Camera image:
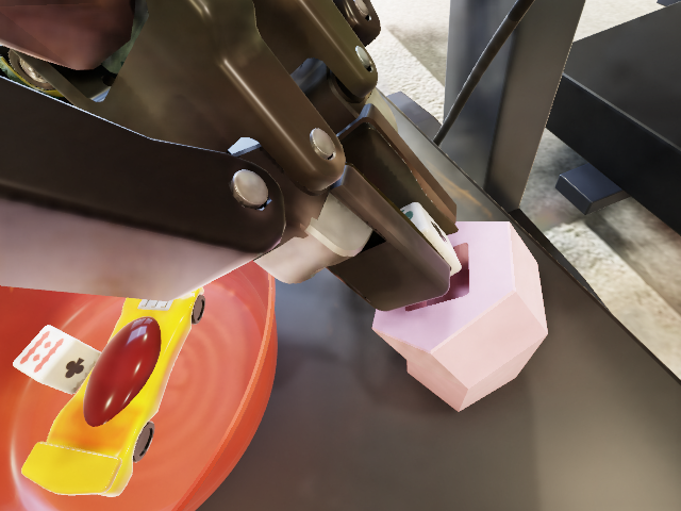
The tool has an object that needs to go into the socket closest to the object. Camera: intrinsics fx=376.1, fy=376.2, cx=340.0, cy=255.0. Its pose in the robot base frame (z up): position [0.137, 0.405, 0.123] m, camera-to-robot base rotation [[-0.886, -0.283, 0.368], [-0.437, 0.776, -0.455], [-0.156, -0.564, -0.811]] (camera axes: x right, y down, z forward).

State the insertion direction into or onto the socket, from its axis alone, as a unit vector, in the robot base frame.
[-0.59, 0.00, -0.81]

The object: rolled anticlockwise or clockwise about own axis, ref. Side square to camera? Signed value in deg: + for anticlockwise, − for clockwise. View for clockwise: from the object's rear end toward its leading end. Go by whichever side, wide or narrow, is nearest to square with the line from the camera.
-16

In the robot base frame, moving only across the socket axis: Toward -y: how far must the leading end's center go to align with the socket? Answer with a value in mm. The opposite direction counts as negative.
-1.4

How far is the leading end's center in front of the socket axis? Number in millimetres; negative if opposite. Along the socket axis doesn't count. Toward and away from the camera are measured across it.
-2.1

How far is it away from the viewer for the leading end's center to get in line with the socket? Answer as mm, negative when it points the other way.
-2.1

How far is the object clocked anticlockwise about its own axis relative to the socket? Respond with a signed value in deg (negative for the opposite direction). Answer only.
18

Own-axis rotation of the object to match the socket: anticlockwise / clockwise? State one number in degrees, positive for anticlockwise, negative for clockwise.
-18

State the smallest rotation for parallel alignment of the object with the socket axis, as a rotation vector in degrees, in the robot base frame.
[0, -1, 0]

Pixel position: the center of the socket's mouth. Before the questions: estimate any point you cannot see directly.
(436, 276)

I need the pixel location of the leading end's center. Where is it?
(429, 268)

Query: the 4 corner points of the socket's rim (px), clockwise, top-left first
(410, 262), (470, 240), (469, 294), (402, 313)

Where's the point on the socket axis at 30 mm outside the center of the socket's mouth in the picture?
(366, 198)

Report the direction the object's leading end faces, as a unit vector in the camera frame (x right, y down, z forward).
[0.66, 0.62, 0.43]

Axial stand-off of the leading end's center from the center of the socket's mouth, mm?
2.0 mm

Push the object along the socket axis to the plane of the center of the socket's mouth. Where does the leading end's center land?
(433, 272)
